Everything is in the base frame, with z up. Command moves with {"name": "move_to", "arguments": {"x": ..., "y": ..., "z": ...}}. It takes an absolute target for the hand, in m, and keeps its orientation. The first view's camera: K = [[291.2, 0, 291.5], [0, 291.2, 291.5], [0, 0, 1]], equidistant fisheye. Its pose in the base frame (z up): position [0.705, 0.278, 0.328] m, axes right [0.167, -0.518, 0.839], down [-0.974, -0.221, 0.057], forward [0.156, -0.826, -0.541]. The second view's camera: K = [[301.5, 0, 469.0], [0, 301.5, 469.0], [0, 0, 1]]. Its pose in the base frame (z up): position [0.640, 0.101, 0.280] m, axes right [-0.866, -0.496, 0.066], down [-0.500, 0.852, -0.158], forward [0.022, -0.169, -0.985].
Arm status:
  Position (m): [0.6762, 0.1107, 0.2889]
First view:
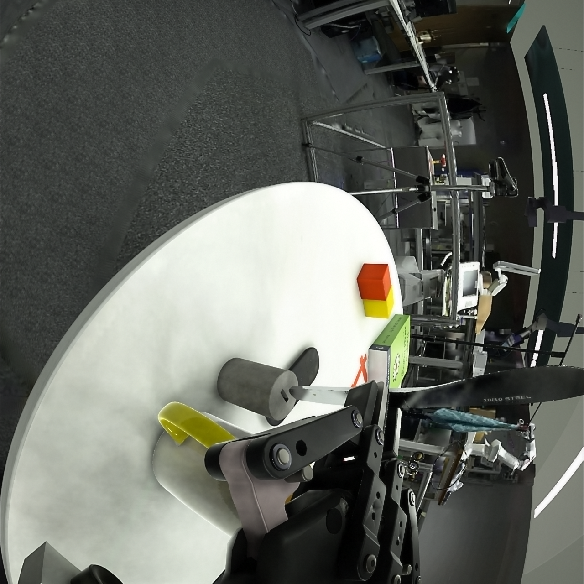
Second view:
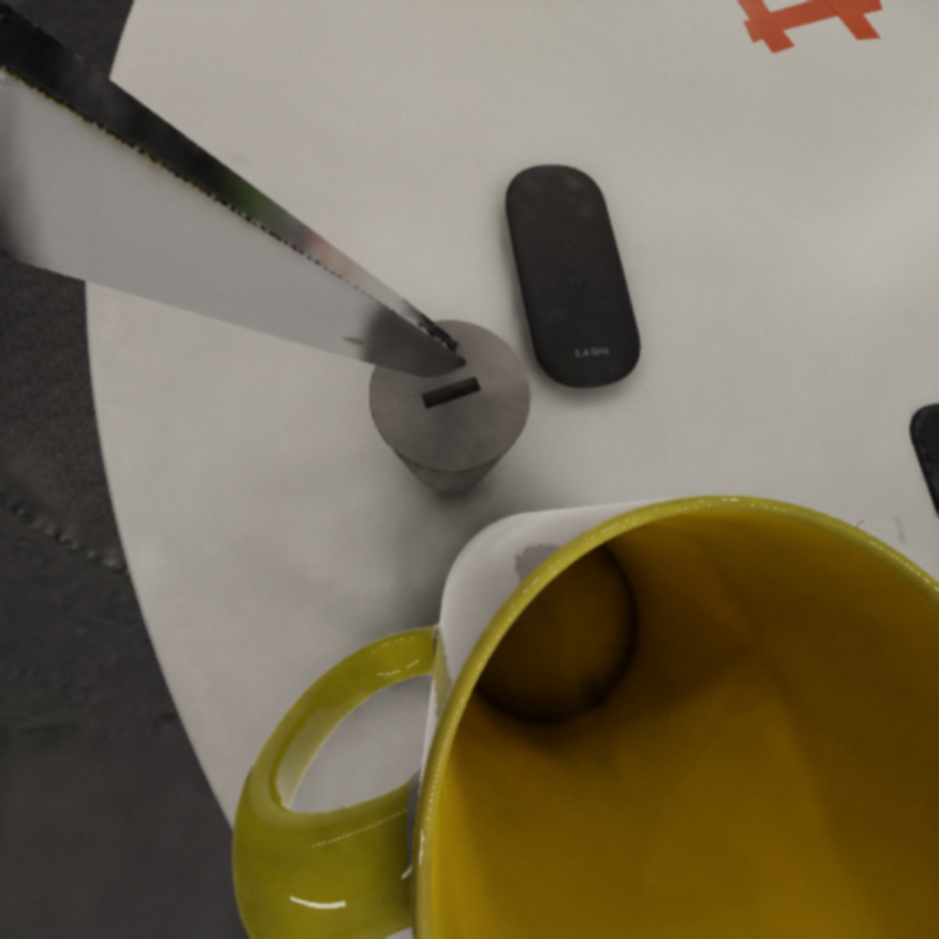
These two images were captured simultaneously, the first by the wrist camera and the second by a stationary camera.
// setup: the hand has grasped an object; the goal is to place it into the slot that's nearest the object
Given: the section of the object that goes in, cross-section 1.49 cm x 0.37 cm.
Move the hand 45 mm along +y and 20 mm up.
{"name": "move_to", "arguments": {"x": 0.6762, "y": 0.1557, "z": 0.3089}}
